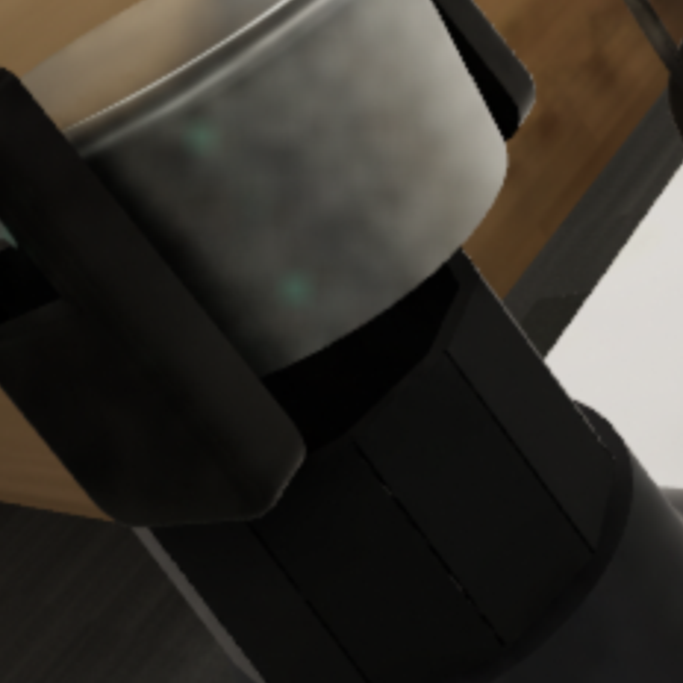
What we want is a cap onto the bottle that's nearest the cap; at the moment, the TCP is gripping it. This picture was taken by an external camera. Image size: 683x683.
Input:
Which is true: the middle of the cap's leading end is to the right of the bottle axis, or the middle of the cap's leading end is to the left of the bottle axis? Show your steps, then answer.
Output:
Lower end at (255, 248), bottle at (280, 367)
Gap along the axis ≈ 12.3 mm
Pushed straight on, it lands at (328, 346)
Its miss has a component of 50.5 px right
Scale that way ≈ 9.95 px/mm
Offset = 50.5 / 9.95 = 5.1 mm
So: right
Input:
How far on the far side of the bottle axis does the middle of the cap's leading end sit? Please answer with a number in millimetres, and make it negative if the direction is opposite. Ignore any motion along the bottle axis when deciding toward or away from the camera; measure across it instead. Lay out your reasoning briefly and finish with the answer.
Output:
Lower end at (255, 248), bottle at (280, 367)
Gap along the axis ≈ 12.3 mm
Pushed straight on, it lands at (328, 346)
Its miss has a component of 9.9 px to the near side
Scale that way ≈ 3.81 px/mm
Offset = 9.9 / 3.81 = 2.6 mm
So: -2.6
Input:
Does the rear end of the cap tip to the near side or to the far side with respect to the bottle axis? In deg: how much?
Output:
near side, 6°
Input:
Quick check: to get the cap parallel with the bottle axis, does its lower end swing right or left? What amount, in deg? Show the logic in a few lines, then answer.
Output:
Lower end at (255, 248)
20 mm back along its center line: (156, 75)
If it were straight, that would be at (135, 86)
The difference has a component of 22.5 px right
At about 10.38 px/mm, that's 22.5 / 10.38 = 2.2 mm
Its rear end leans asin(2.2 / 20) = 6° that way, so its lower end points left
So: right, 6°
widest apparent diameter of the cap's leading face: 523 px
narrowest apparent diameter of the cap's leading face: 198 px
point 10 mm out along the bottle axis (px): (223, 290)
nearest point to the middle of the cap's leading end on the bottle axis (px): (209, 272)
